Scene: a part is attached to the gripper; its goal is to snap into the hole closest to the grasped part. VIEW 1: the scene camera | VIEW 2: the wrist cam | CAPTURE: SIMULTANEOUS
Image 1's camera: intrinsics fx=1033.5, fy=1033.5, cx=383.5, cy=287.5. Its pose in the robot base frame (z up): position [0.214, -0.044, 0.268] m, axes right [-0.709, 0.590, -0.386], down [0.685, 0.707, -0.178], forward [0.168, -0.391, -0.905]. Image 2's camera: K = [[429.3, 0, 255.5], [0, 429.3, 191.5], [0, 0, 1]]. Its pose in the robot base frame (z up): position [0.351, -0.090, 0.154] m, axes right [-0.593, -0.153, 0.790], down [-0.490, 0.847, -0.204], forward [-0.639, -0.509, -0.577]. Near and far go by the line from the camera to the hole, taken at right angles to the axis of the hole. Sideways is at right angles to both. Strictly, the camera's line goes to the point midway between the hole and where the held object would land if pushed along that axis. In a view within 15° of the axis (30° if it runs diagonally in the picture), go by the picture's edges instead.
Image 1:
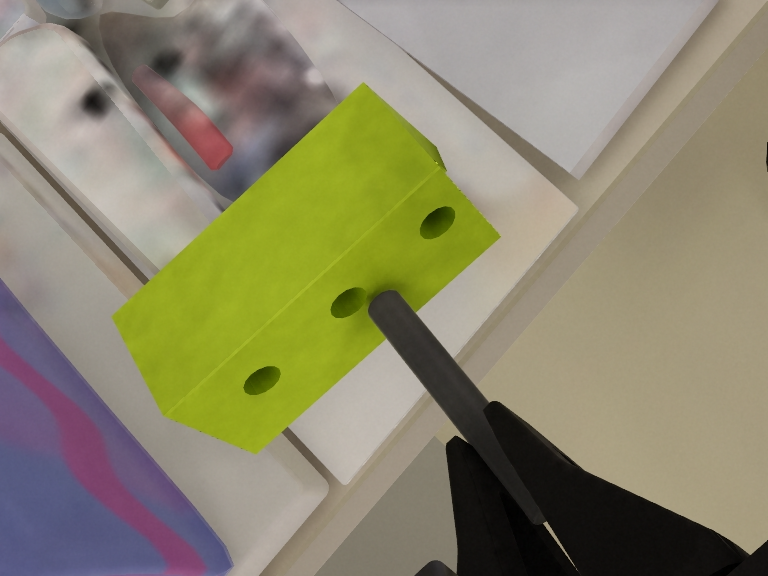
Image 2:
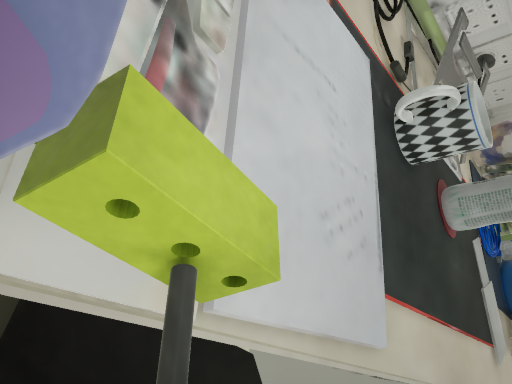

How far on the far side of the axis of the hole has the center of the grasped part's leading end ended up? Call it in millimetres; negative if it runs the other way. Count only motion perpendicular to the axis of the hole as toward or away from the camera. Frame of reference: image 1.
4.1

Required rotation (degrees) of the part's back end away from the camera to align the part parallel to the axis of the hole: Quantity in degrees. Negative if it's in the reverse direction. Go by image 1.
-1

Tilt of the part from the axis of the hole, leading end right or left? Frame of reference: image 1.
left

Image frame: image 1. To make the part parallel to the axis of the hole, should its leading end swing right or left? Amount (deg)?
right, 2°

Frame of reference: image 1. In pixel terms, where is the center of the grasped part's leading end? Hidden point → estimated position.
[382, 302]

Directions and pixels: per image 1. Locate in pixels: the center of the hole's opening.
[348, 302]

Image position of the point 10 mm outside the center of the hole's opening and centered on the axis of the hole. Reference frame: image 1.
[369, 331]

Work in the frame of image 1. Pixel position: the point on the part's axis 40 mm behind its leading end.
[479, 423]

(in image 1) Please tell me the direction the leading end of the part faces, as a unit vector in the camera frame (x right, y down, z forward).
[-0.53, -0.65, 0.54]

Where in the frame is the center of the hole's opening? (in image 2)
[185, 250]

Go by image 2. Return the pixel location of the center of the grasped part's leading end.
[184, 268]

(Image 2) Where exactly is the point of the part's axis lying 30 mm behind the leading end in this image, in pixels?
[174, 359]

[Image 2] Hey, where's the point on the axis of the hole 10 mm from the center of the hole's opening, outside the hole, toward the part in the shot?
[182, 277]

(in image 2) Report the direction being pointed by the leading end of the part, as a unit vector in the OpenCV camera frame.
[0.00, -0.81, 0.59]

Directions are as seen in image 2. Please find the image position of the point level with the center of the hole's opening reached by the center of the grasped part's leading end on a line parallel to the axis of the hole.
[185, 261]

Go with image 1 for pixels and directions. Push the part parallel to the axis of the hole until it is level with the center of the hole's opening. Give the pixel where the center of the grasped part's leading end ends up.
[376, 294]

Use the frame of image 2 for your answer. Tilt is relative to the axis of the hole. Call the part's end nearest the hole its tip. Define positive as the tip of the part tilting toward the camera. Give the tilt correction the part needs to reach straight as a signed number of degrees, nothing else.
-2

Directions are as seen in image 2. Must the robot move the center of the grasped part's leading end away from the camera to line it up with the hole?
no

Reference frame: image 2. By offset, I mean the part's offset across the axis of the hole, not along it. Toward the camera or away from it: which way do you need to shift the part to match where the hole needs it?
Toward
